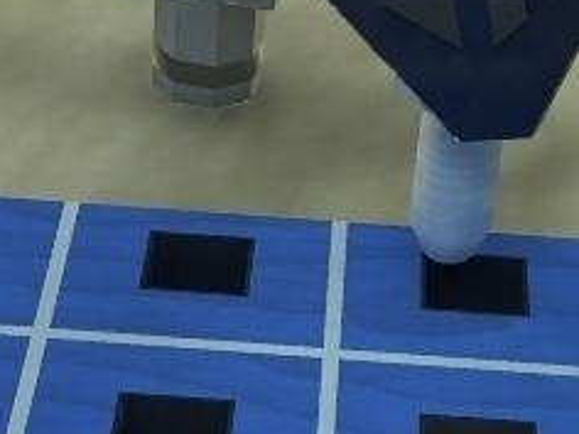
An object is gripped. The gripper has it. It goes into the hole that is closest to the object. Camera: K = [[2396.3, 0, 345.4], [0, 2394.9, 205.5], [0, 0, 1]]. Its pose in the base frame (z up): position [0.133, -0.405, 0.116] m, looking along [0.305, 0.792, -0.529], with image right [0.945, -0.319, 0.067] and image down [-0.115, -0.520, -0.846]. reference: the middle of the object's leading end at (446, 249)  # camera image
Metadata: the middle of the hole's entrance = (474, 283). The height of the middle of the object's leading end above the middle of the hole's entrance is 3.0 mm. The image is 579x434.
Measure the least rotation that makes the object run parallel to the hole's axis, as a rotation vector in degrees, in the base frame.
[-4, 1, 0]
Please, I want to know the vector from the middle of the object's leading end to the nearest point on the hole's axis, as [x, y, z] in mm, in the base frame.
[2.4, -0.7, 0.0]
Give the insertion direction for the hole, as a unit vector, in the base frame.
[0.00, 0.00, -1.00]
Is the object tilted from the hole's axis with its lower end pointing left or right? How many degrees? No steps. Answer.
left, 0.9°
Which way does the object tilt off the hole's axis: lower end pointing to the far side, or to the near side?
far side
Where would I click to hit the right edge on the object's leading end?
(479, 253)
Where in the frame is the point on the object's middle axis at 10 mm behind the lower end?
(460, 145)
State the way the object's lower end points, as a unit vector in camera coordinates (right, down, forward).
[-0.08, 0.81, 0.59]
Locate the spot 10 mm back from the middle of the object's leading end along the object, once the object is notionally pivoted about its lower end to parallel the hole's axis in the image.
(458, 140)
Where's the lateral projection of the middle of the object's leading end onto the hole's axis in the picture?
(478, 251)
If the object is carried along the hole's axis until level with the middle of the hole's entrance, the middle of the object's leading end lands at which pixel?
(443, 281)
